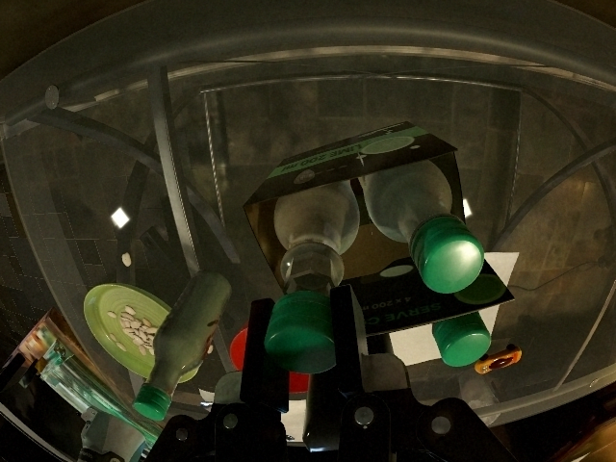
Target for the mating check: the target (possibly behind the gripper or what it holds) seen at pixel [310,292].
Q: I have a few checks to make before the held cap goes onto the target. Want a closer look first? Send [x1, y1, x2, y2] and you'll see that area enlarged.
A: [260, 240, 380, 360]
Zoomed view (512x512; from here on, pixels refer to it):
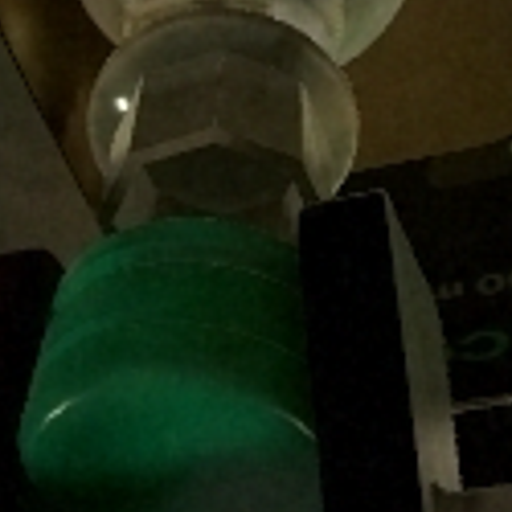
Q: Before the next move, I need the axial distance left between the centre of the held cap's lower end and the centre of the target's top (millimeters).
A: 8.5 mm
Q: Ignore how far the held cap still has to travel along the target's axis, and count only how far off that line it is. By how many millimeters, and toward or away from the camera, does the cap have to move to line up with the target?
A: 4.7 mm toward the camera.
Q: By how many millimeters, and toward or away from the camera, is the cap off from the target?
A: 4.7 mm away from the camera.
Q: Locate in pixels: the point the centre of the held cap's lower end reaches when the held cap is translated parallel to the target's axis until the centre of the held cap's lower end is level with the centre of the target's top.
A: (209, 267)
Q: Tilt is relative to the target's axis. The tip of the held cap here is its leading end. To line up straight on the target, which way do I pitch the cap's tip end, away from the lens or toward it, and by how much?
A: Away from the lens, 2.7°
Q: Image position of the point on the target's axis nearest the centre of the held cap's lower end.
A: (207, 289)
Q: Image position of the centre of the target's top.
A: (213, 226)
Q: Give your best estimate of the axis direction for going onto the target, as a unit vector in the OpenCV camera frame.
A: [0.06, -0.43, 0.90]
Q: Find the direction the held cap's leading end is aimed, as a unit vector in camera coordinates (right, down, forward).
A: [0.09, -0.47, 0.88]
